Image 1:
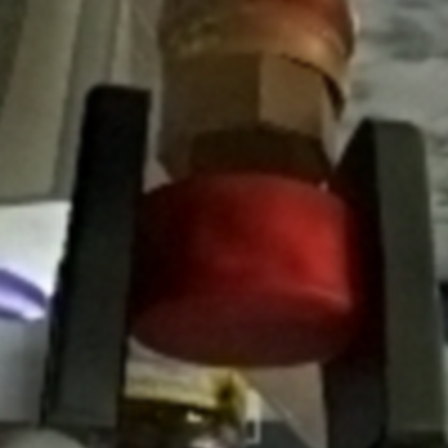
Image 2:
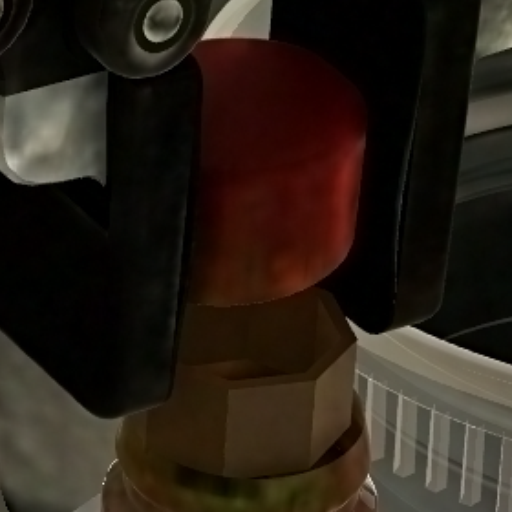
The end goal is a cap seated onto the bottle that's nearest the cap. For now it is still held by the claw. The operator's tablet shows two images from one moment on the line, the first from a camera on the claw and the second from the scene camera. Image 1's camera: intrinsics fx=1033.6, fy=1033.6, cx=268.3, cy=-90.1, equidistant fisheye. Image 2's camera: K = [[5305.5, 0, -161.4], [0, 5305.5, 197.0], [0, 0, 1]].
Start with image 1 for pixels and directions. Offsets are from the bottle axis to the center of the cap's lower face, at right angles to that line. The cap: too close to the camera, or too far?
Too close
